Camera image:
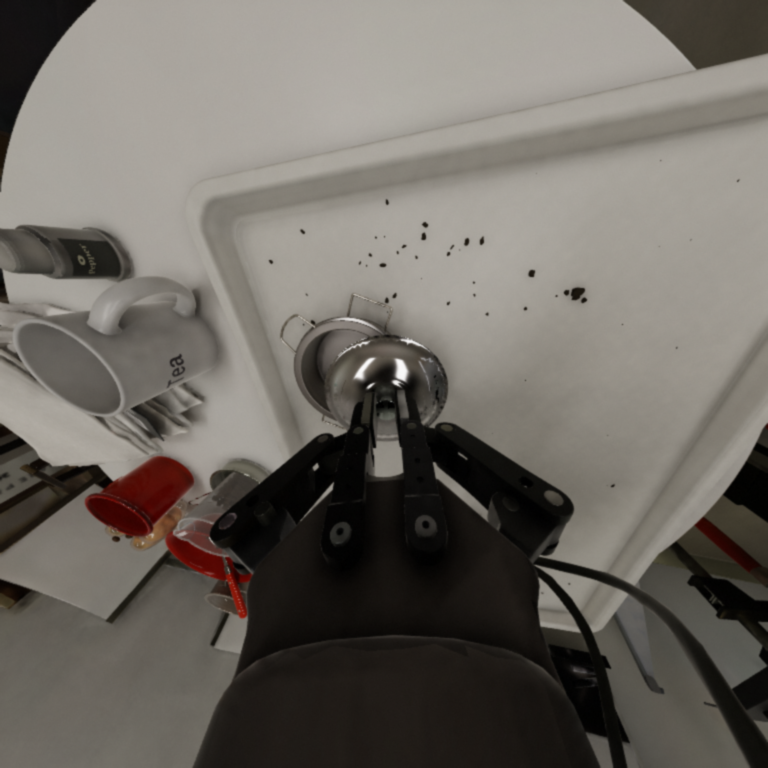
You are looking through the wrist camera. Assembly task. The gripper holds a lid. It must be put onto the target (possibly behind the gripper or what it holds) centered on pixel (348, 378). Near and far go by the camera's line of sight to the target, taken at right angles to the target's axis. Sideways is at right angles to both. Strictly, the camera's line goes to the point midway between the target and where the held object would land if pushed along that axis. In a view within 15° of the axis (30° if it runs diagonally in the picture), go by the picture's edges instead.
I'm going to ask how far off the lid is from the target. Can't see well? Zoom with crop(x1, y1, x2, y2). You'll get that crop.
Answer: crop(200, 210, 570, 580)
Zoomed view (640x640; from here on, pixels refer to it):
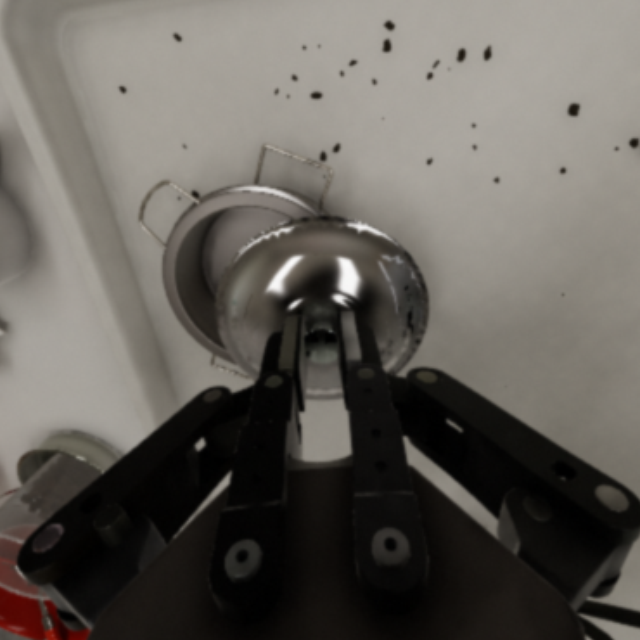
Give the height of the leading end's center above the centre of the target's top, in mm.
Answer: 15.0 mm
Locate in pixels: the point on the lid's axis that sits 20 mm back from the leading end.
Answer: [322, 344]
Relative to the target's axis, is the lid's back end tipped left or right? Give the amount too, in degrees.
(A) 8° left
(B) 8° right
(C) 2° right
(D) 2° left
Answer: B
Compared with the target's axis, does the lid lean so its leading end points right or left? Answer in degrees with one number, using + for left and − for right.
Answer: 8
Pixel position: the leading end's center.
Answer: [322, 319]
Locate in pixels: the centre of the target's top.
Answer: [256, 291]
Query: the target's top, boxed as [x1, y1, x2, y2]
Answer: [161, 190, 355, 372]
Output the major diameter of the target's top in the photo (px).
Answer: 203 px
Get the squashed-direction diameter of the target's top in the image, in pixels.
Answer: 172 px
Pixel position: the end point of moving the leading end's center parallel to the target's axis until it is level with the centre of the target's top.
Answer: [326, 304]
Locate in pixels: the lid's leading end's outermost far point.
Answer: [284, 393]
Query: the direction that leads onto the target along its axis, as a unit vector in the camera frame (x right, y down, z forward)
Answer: [0.14, -0.46, 0.88]
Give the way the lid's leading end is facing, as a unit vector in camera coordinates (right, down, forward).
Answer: [0.00, -0.48, 0.88]
